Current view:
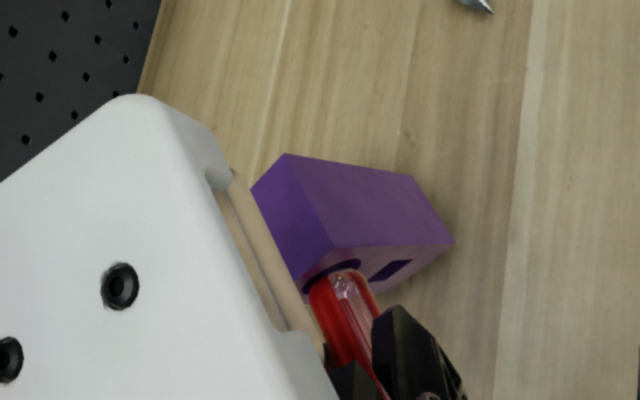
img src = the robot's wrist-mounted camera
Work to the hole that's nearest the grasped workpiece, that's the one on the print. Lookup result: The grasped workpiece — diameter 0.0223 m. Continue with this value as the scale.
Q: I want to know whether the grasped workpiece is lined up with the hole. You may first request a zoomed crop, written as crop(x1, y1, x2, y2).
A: crop(250, 220, 430, 400)
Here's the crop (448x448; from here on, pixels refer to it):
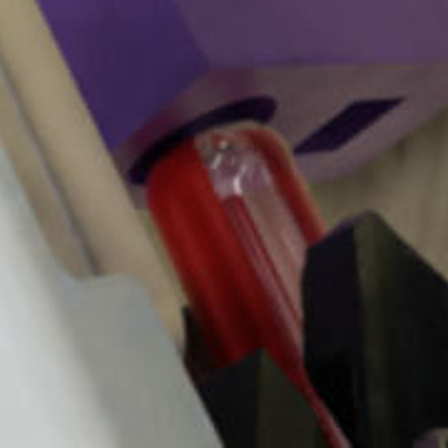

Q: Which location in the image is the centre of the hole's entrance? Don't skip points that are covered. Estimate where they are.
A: [203, 142]

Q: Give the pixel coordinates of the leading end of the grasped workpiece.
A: [203, 144]

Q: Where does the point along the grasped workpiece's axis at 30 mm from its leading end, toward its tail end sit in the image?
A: [292, 338]

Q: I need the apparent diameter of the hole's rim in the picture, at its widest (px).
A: 167 px

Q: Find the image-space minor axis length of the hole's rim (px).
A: 47 px

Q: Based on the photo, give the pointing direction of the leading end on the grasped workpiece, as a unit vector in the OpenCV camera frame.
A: [-0.39, -0.81, 0.43]

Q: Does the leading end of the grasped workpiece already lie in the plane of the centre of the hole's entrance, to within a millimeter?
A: Yes

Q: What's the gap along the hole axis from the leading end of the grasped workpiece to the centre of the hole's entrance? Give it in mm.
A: 0.4 mm

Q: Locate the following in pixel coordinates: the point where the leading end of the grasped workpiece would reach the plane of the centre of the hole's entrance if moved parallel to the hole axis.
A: [202, 142]

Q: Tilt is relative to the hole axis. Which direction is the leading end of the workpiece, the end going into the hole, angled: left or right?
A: right

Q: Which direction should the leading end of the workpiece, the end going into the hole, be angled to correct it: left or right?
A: left
